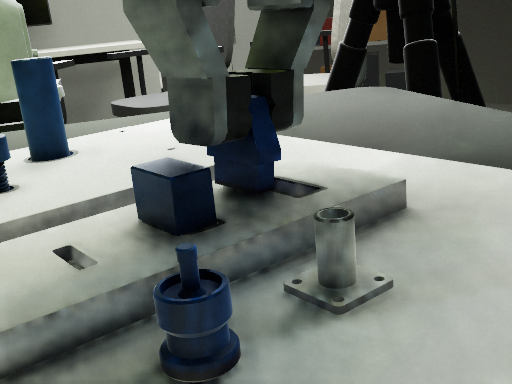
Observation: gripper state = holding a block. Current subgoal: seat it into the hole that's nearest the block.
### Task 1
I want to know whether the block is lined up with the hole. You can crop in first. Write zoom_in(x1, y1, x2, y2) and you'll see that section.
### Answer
zoom_in(140, 40, 350, 250)
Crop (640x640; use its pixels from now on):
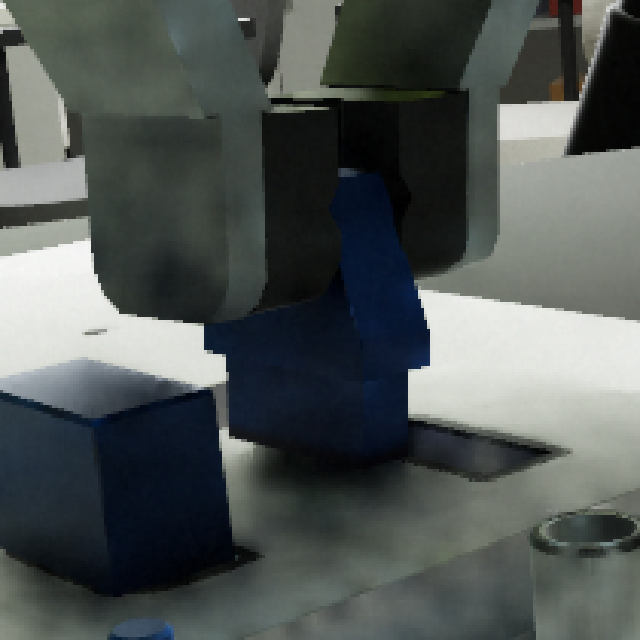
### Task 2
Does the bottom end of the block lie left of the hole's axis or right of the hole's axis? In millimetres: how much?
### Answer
12.5 mm left
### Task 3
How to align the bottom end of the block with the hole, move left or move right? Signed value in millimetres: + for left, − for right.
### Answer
-12.5
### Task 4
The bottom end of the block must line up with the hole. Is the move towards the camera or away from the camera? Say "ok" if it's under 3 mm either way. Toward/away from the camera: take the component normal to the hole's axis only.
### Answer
ok
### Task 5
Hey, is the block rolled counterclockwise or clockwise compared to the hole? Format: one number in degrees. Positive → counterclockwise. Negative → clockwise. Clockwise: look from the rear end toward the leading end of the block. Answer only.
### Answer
9
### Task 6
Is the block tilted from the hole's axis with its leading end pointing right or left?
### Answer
left
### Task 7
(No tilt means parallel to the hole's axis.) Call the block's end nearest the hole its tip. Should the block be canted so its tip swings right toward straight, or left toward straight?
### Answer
Right
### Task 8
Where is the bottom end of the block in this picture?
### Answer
(316, 446)
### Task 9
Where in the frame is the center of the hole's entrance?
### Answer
(446, 445)
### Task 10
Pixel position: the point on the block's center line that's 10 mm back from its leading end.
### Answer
(314, 345)
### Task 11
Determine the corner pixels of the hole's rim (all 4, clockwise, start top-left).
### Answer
(344, 438), (411, 418), (554, 451), (485, 475)
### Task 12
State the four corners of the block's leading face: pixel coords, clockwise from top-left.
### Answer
(227, 437), (274, 424), (409, 455), (363, 470)
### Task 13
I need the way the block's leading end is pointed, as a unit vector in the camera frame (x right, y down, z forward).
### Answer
[0.01, 0.96, 0.28]
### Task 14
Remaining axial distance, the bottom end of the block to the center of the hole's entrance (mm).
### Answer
1.0 mm
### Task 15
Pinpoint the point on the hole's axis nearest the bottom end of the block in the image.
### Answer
(445, 435)
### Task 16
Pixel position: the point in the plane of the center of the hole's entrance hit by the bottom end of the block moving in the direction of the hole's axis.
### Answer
(317, 455)
